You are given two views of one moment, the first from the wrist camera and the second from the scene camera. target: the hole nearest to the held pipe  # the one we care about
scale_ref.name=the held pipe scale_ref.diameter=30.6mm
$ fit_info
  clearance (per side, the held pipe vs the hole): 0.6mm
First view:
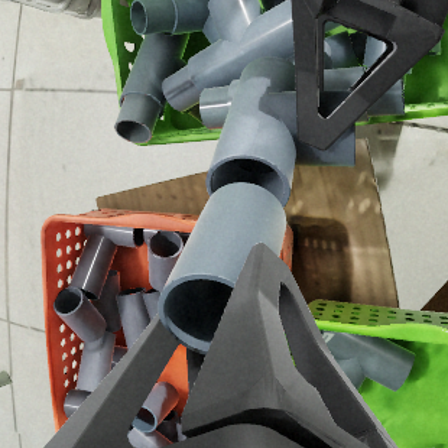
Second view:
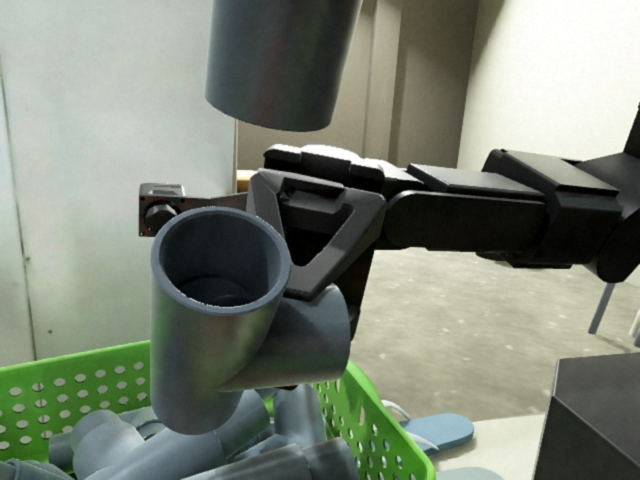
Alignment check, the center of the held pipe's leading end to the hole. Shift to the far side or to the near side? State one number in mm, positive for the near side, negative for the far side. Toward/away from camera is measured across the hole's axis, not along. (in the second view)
18
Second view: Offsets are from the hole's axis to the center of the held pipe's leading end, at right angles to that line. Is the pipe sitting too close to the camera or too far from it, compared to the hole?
Too far
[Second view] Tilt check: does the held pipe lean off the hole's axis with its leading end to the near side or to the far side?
Near side
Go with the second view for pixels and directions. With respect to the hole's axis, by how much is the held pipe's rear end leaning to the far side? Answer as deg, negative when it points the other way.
14
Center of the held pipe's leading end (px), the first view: [244, 219]
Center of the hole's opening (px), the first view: [247, 188]
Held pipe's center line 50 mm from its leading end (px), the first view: [214, 304]
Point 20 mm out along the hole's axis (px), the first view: [240, 219]
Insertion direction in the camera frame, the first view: [0.19, -0.73, 0.66]
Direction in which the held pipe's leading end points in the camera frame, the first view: [0.21, -0.54, 0.82]
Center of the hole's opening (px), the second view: [224, 254]
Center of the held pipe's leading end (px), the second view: [269, 106]
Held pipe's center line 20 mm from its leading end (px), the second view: [285, 15]
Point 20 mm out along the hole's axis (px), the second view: [235, 203]
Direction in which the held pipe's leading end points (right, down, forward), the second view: [-0.24, 0.81, 0.54]
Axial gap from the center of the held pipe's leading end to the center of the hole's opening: 37 mm
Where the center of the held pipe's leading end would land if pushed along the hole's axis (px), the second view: [244, 213]
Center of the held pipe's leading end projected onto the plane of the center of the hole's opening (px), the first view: [258, 159]
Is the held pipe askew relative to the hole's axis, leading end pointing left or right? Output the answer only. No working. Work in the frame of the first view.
Right
